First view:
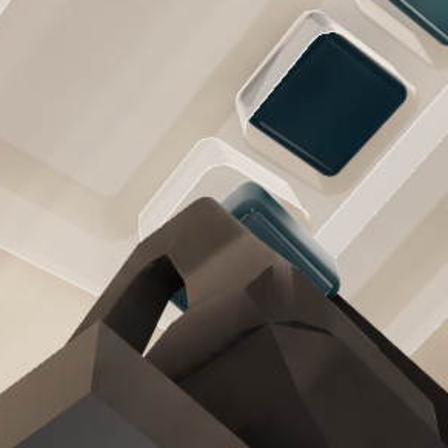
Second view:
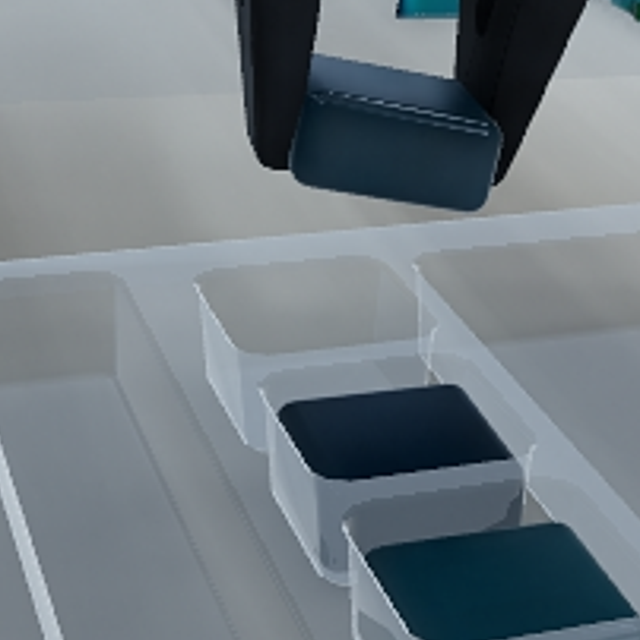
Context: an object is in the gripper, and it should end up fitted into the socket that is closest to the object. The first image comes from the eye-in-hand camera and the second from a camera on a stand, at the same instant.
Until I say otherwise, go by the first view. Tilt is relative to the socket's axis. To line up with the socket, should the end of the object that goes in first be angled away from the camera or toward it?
toward
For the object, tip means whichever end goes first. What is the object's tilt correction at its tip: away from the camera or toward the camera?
The tip needs 9° toward the camera.
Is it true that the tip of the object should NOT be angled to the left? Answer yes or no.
no
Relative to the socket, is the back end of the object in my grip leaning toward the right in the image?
No
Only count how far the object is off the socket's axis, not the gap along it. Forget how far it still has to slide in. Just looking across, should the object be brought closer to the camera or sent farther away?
farther away
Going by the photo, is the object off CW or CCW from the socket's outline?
It's off 9° CW.
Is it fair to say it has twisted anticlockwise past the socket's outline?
No
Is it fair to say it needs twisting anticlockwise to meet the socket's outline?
Yes
